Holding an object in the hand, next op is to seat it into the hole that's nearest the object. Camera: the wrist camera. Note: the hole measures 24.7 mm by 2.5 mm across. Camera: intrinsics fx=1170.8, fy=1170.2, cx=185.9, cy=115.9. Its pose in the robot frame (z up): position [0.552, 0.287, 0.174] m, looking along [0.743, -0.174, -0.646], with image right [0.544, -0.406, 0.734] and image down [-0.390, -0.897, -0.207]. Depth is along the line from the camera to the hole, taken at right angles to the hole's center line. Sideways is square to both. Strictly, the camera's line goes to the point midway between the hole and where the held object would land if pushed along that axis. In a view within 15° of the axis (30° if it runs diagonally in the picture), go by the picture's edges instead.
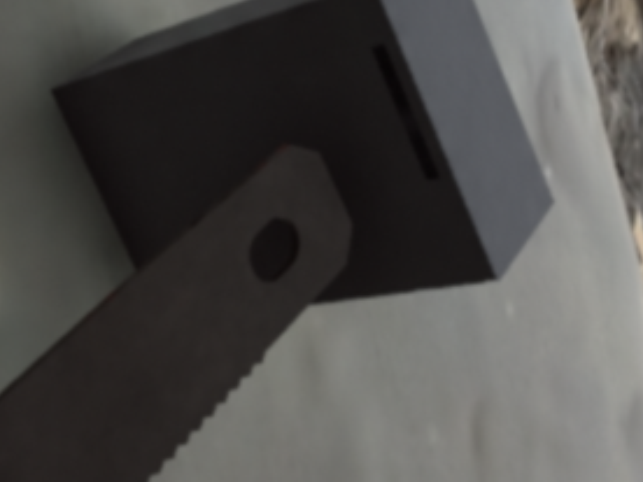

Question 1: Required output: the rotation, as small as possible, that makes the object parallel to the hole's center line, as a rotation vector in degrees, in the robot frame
[0, 11, -6]
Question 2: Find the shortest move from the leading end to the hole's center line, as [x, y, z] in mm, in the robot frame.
[0.0, 5.5, 9.8]
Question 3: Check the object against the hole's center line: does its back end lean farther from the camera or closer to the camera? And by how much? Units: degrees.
farther, 13 deg
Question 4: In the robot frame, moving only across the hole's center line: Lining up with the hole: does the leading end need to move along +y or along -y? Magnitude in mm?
+y, 5.5 mm
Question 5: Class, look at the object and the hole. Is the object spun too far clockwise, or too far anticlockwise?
clockwise
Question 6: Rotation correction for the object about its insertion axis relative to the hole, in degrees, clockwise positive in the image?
-4
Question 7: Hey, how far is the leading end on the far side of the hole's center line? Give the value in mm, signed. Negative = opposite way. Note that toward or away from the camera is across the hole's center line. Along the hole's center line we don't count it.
11.3
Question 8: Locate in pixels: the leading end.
(332, 188)
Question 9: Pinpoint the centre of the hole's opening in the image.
(405, 112)
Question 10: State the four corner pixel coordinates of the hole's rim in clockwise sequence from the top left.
(370, 47), (383, 43), (440, 177), (426, 180)
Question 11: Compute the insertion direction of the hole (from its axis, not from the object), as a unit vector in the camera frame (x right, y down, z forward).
[0.54, -0.39, 0.74]
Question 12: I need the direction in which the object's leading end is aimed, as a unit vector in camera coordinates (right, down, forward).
[0.63, -0.51, 0.58]
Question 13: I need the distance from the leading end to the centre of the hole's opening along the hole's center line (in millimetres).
13.8 mm
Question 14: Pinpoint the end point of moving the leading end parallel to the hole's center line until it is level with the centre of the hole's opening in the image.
(368, 153)
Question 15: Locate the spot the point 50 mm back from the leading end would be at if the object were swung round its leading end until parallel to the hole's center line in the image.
(160, 354)
